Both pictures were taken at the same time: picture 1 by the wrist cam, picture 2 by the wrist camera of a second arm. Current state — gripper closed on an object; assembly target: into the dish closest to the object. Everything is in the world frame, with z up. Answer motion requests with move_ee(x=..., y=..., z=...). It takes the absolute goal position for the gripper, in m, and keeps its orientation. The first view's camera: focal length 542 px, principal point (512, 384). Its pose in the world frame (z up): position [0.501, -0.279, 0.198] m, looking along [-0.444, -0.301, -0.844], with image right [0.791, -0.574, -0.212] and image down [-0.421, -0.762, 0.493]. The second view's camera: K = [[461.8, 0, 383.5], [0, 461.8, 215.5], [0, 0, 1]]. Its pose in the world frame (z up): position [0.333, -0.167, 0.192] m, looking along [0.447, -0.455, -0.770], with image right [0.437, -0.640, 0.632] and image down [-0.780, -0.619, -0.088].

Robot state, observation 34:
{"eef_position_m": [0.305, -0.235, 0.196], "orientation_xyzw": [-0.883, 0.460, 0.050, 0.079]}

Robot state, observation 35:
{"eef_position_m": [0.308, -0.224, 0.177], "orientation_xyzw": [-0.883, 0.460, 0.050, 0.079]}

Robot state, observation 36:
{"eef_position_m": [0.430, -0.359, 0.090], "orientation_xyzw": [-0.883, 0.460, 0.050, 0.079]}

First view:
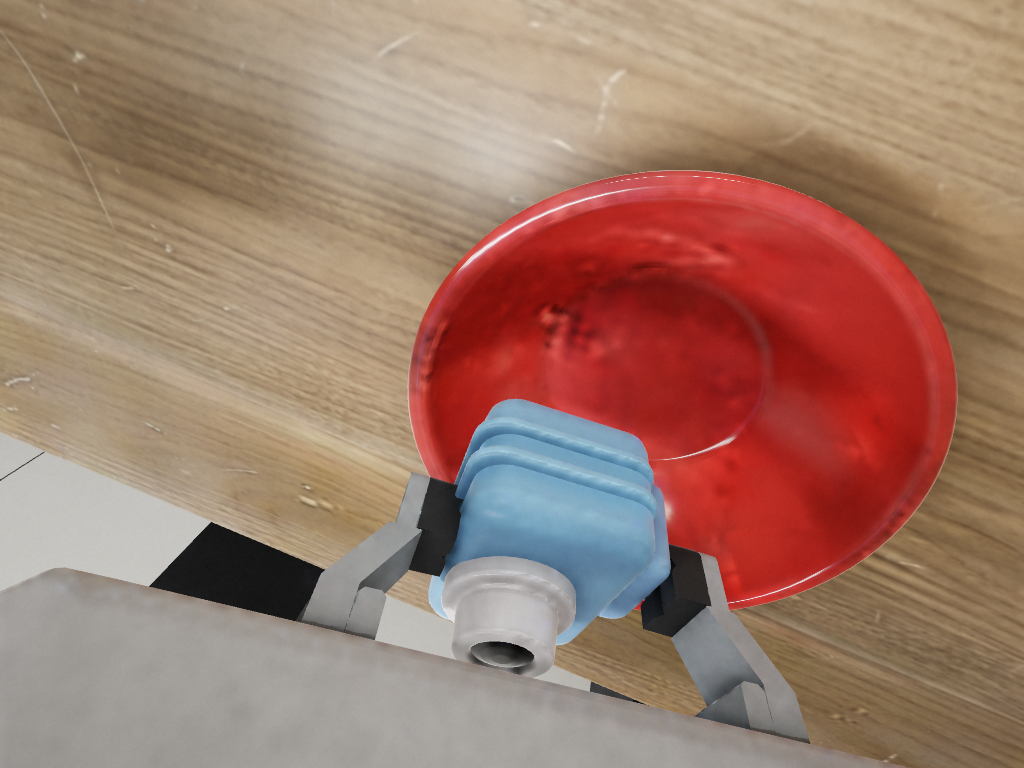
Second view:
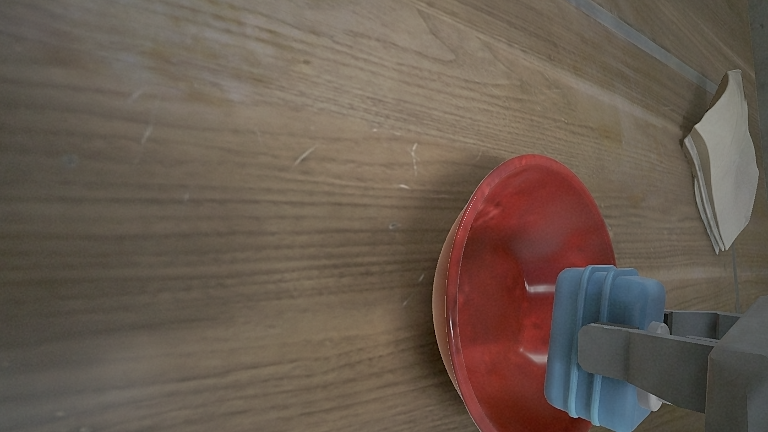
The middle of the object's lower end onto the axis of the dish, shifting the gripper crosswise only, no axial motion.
move_ee(x=0.456, y=-0.378, z=0.090)
